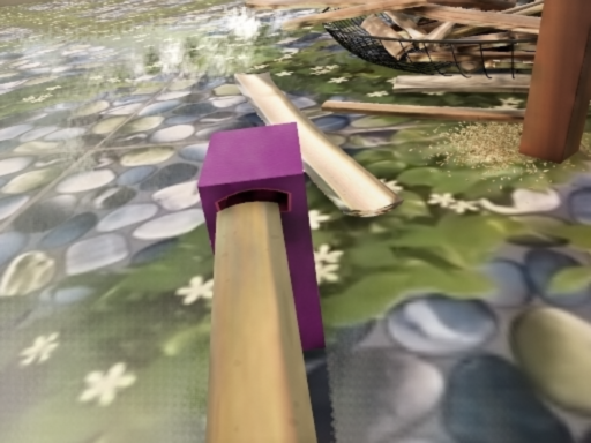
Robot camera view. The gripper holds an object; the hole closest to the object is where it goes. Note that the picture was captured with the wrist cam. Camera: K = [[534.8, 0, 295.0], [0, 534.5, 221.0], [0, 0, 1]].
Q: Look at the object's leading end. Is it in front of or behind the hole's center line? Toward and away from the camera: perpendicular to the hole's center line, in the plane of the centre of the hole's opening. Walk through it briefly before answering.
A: Leading end at (248, 210), hole at (253, 202)
Gap along the axis ≈ 2.0 mm
Pushed straight in, it lands at (248, 208)
Its miss has a component of 6.0 px away from the viewer
Scale that way ≈ 2.48 px/mm
Offset = 6.0 / 2.48 = 2.4 mm
Final answer: Behind

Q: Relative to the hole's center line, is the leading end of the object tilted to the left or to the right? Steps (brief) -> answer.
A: Leading end at (248, 210)
50 mm back along its center line: (252, 296)
If it were straight, that would be at (241, 295)
The difference has a component of 11.1 px to the right
At about 3.66 px/mm, that's 11.1 / 3.66 = 3.0 mm
Its tail end leans asin(3.0 / 50) = 3° that way, so its leading end points to the left
Final answer: Left

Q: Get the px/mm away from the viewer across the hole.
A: 2.5

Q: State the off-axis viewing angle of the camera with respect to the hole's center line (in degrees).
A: 27 deg
